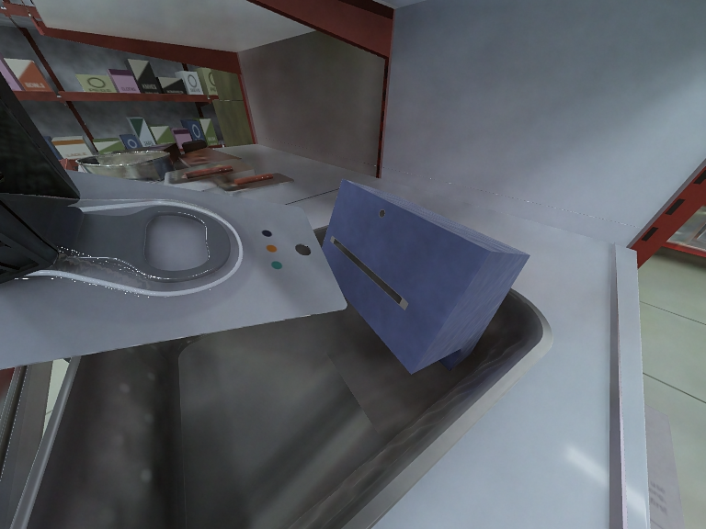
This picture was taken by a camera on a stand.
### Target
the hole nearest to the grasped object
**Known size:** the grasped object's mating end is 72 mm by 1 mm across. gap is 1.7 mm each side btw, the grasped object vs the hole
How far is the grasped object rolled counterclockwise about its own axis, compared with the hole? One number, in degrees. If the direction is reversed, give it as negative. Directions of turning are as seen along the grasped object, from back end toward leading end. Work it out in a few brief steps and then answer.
Across its leading end, its midline runs from [302, 208] to [348, 307]
Matched to the hole, that would run from [297, 224] to [359, 289]
So it's rolled about 19° clockwise
Answer: -19
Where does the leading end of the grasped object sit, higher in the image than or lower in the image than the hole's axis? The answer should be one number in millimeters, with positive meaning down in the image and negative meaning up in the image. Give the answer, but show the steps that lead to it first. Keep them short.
Leading end at [321, 250], hole at [361, 265]
Gap along the axis ≈ 34.5 mm
Pushed straight in, it lands at [368, 252]
Its miss has a component of 13.2 px up in the image
Scale that way ≈ 1.54 px/mm
Offset = 13.2 / 1.54 = 8.6 mm
Answer: -8.6
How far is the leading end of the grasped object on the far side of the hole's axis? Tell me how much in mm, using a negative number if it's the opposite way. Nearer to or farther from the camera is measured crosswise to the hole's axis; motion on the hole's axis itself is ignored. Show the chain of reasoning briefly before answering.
Leading end at [321, 250], hole at [361, 265]
Gap along the axis ≈ 34.5 mm
Pushed straight in, it lands at [368, 252]
Its miss has a component of 7.0 px closer to the camera
Scale that way ≈ 1.04 px/mm
Offset = 7.0 / 1.04 = 6.7 mm
Answer: -6.7
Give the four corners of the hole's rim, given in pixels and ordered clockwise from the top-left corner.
[334, 238], [402, 298], [399, 304], [333, 243]
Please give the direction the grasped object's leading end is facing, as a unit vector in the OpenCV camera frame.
[0.78, -0.01, 0.63]
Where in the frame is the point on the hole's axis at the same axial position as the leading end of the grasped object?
[315, 266]
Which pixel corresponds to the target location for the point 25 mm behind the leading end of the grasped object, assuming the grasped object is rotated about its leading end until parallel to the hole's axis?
[275, 248]
